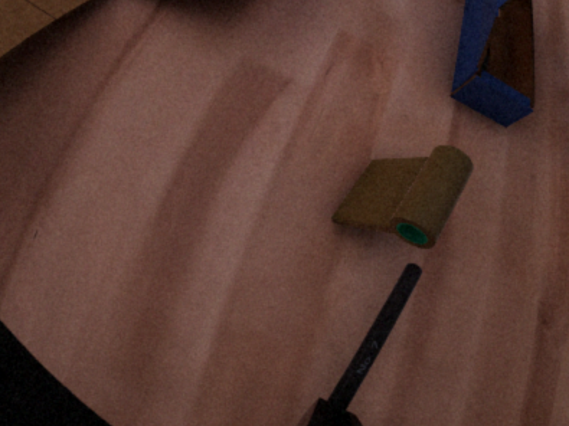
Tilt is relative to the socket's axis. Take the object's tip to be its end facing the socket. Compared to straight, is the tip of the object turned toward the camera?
Yes

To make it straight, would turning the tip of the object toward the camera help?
No

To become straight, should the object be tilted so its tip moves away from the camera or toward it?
It should be tilted so its tip moves away from the camera.

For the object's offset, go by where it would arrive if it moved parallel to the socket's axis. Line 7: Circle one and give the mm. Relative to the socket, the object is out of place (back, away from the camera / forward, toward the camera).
Back, away from the camera, 6.2 mm

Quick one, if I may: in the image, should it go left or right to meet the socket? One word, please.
left

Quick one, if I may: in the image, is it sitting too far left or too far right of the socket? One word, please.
right
